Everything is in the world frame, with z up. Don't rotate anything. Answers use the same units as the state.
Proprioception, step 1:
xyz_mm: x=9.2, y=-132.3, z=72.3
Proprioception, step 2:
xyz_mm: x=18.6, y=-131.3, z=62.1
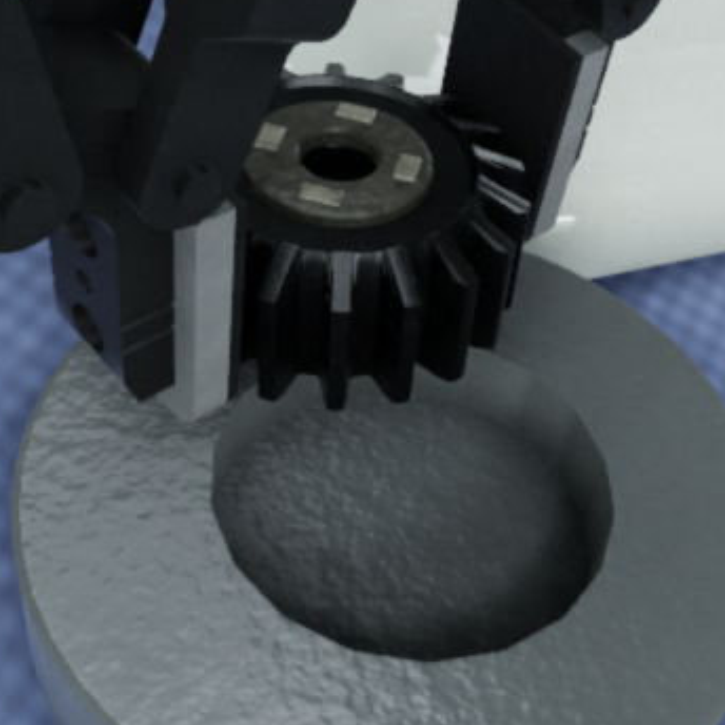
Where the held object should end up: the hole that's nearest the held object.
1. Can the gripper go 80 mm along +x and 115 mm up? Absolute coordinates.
x=98.6, y=-131.3, z=177.1

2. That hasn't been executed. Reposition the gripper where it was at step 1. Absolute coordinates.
x=9.2, y=-132.3, z=72.3

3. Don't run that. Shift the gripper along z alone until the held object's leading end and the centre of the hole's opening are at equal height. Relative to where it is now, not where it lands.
x=0.0, y=0.0, z=-5.0
